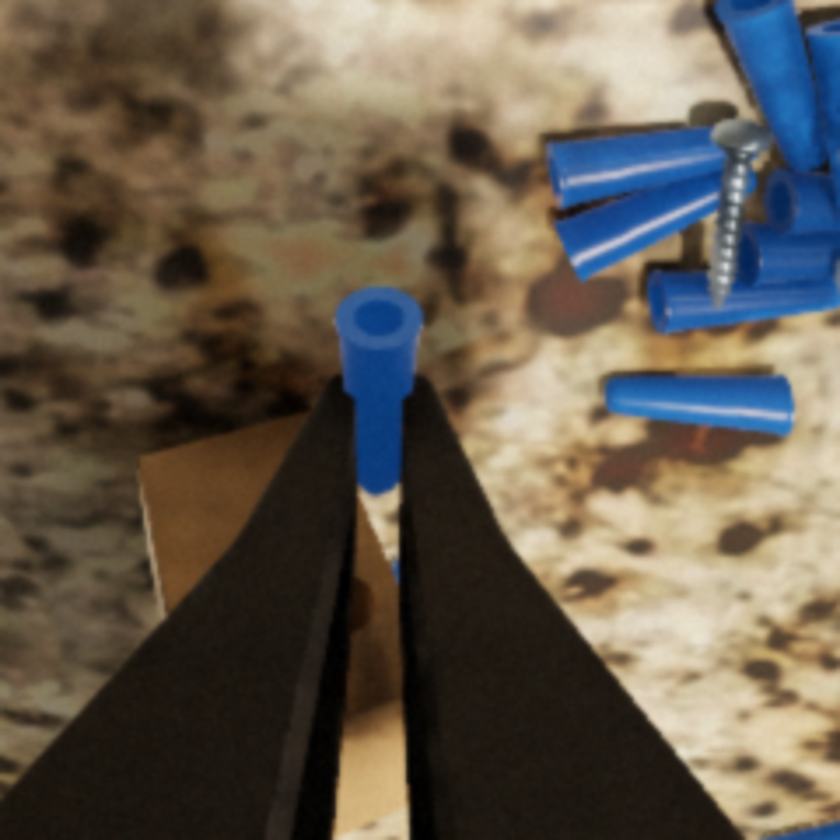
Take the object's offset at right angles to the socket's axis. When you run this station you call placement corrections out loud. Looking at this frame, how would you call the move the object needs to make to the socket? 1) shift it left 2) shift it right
1
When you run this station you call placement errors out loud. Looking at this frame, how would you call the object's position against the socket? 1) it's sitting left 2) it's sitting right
2
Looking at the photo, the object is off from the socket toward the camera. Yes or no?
No
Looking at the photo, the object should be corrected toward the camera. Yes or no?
Yes
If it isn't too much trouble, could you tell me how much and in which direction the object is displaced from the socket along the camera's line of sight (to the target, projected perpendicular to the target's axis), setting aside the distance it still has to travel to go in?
1 mm away from the camera
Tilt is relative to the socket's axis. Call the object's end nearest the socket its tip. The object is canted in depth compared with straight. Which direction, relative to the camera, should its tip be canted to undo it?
Toward the camera
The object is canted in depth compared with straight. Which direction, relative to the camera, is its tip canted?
Away from the camera
